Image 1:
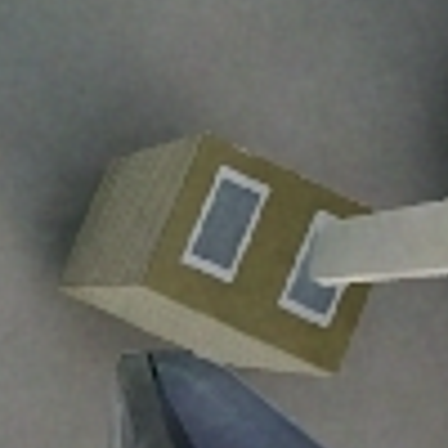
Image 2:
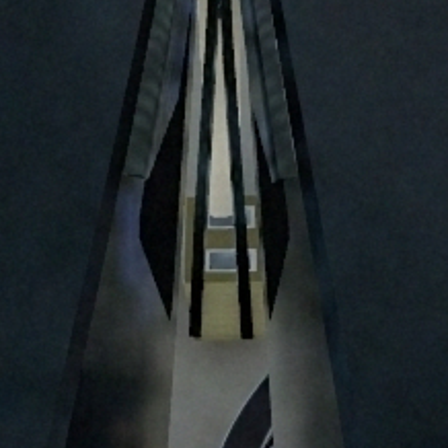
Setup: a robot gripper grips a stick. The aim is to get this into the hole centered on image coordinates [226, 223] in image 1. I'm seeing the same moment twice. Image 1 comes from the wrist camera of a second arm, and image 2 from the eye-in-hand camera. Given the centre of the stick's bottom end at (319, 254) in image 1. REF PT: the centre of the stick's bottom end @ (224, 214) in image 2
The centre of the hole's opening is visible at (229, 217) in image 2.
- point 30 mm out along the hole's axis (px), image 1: (300, 214)
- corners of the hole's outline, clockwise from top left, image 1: (222, 176), (261, 194), (229, 271), (190, 253)
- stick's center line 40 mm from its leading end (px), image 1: (440, 237)
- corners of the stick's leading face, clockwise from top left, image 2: (211, 212), (235, 209), (236, 215), (212, 218)
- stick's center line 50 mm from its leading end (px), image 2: (221, 96)
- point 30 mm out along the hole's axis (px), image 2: (227, 164)
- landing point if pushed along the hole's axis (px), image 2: (225, 241)
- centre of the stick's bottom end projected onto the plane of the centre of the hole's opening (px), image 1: (275, 257)

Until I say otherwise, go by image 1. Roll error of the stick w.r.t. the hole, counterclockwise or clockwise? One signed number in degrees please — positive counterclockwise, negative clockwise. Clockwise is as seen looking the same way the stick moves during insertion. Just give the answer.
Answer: 8

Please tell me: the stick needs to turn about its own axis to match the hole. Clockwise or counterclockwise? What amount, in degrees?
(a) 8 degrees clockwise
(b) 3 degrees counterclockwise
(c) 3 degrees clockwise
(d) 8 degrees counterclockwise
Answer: a

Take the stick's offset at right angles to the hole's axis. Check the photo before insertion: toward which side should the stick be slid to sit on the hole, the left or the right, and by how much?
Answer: The left, 5.0 mm

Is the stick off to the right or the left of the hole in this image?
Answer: The right

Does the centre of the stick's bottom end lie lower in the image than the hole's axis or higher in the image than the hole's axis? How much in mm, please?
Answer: lower, 3.4 mm

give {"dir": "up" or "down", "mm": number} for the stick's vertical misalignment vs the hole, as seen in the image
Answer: {"dir": "down", "mm": 3.4}

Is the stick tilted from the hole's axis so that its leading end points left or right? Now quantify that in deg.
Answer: right, 1 degree

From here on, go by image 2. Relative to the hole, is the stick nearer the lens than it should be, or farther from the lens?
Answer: Nearer

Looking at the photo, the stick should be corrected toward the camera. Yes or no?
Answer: No
